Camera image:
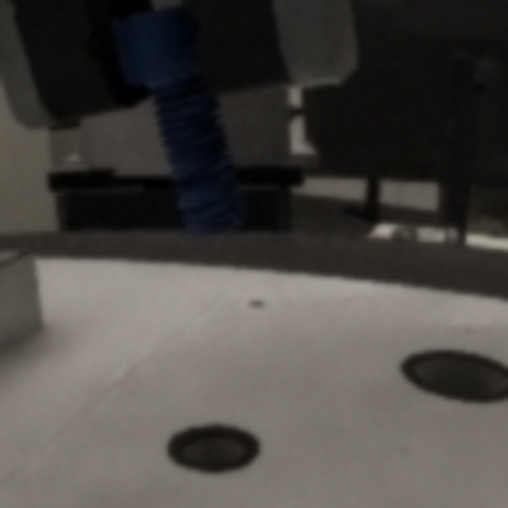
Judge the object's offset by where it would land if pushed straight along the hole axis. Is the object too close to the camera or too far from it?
Too far
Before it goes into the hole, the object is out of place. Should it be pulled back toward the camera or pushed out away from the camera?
Pulled back
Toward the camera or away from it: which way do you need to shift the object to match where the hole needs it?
Toward
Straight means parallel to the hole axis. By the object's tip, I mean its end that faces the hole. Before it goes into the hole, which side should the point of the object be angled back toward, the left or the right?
It should be angled back toward the left.
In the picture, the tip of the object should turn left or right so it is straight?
left
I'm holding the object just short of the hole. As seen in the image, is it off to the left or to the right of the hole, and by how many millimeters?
To the right, 1.2 mm
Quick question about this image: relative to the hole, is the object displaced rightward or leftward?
It's displaced rightward.
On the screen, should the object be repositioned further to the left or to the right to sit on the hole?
It should be repositioned further to the left.
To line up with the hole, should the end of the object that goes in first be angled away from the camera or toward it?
toward
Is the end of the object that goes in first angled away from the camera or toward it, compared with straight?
away
